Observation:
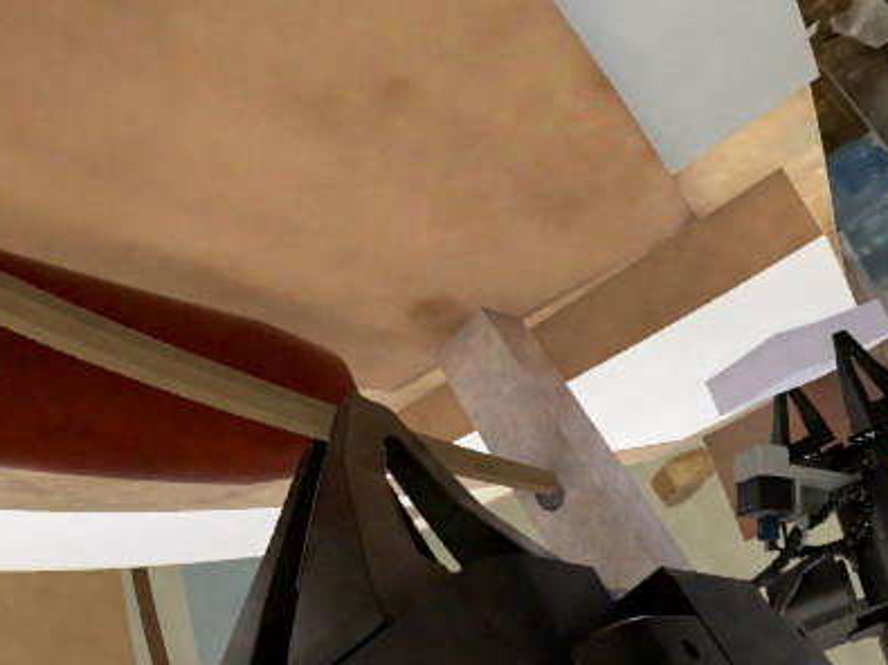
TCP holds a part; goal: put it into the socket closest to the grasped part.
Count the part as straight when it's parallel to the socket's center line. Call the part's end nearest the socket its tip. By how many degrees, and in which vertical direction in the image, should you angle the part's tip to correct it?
13° up
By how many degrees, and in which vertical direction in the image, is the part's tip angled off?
13° down
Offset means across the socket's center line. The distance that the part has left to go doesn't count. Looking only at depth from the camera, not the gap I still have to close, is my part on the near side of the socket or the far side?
It's on the near side.
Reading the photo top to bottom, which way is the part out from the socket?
Toward the top
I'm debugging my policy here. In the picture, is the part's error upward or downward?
Upward
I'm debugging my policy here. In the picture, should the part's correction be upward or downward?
Downward
